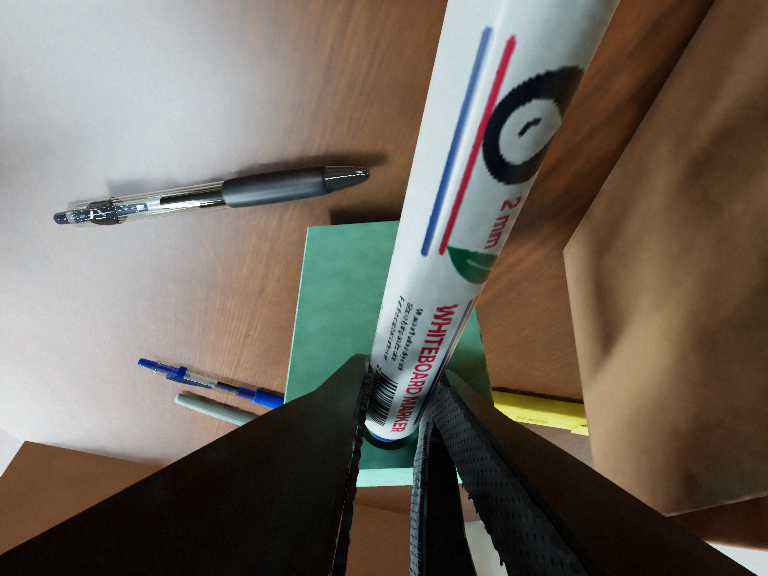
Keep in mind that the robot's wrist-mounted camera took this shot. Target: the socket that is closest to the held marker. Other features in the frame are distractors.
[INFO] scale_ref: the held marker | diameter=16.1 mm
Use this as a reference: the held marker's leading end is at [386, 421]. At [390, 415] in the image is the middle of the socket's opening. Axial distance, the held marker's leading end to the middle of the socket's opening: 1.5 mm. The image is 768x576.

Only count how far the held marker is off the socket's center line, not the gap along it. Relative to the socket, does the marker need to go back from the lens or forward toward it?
Back from the lens, 2.1 mm.
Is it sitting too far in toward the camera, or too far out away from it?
Too far in toward the camera
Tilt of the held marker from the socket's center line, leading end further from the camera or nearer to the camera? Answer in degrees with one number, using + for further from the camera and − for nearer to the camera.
-2
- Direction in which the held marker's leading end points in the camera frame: [-0.14, 0.65, 0.74]
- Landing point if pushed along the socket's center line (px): [386, 423]
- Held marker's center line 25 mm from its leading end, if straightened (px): [378, 384]
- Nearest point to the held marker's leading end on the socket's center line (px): [390, 413]
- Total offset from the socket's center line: 2.5 mm
